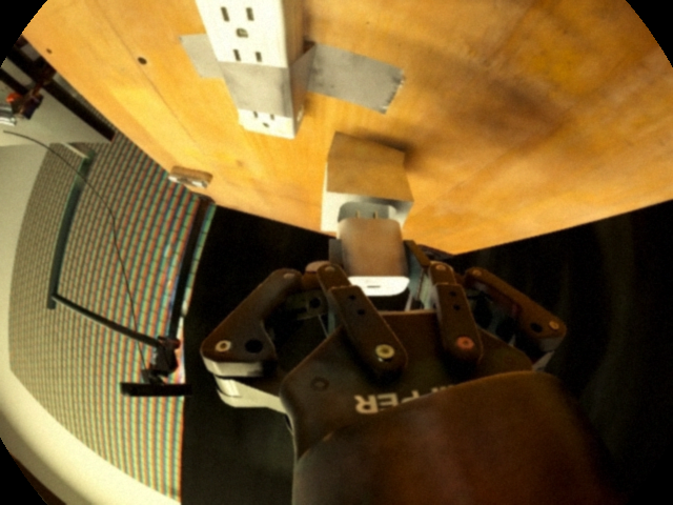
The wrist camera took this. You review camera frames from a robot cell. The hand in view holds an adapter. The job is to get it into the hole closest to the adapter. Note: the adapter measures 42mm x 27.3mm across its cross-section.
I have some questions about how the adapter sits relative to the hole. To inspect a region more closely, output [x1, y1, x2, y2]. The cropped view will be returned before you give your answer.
[290, 150, 440, 300]
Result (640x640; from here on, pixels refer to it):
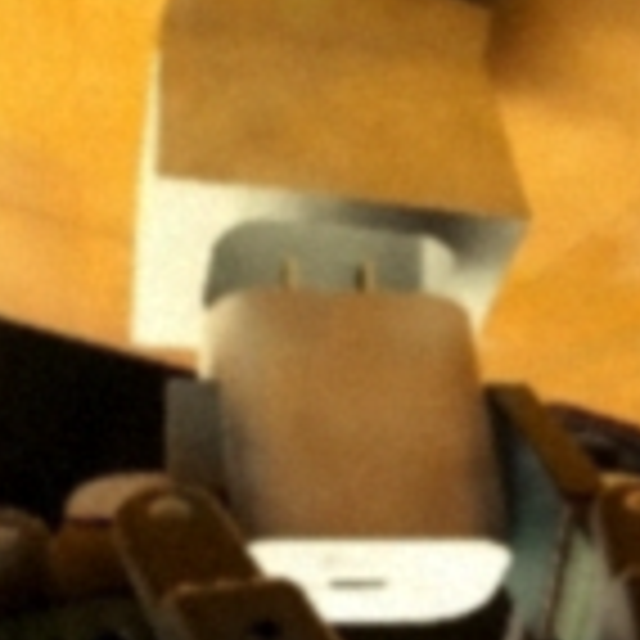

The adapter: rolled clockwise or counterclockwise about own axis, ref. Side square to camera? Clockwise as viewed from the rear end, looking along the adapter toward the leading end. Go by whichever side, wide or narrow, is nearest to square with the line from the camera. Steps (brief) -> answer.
Across its leading end, its midline runs from (282, 263) to (366, 266)
Square to the camera, that would run from (282, 269) to (367, 260)
So it's rolled about 13° clockwise
Final answer: Clockwise

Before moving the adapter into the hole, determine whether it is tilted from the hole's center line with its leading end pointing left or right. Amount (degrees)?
0°

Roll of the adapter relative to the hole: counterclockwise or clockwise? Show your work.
Across its leading end, its midline runs from (282, 263) to (366, 266)
Matched to the hole, that would run from (283, 261) to (366, 268)
So it's rolled about 4° counterclockwise
Final answer: Counterclockwise

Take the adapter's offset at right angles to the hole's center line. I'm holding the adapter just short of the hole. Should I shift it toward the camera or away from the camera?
I should shift it away from the camera.

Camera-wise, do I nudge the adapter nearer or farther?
farther

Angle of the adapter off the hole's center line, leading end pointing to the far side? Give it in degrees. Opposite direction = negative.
-5

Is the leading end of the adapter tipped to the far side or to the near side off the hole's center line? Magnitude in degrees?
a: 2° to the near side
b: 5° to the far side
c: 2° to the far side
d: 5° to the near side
d
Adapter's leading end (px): (324, 264)
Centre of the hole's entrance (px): (328, 285)
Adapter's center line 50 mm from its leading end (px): (353, 536)
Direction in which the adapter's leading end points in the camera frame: [-0.02, -0.85, 0.52]
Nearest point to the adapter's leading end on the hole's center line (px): (330, 302)
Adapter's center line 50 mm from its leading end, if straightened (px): (351, 520)
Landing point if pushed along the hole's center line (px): (322, 247)
